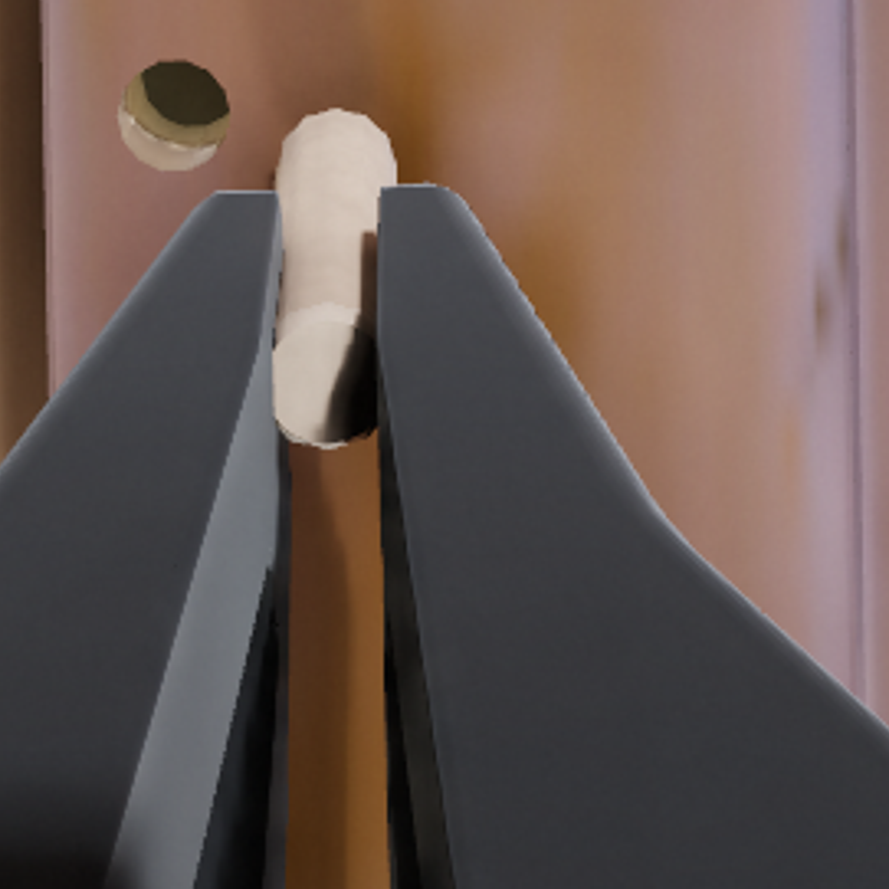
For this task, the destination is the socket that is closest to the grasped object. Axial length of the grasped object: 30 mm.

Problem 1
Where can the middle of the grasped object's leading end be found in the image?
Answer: [336, 163]
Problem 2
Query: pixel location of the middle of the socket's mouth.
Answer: [174, 115]
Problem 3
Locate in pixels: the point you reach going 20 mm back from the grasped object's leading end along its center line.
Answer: [331, 296]
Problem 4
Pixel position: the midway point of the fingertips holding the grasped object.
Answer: [334, 308]
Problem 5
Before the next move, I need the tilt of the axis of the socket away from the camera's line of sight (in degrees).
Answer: 11
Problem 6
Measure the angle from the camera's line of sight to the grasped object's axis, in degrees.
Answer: 15
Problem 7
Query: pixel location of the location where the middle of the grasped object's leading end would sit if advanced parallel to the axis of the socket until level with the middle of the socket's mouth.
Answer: [338, 152]
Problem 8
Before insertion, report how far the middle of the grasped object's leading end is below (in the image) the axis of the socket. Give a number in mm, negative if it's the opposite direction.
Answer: 1.9
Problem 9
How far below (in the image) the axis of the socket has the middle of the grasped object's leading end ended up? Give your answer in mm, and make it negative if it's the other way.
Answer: 1.9
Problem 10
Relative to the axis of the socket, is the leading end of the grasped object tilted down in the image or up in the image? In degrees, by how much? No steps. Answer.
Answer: 5° up
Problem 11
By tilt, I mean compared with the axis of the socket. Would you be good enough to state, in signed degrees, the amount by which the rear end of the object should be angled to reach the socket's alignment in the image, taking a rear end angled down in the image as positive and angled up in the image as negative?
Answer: -5°
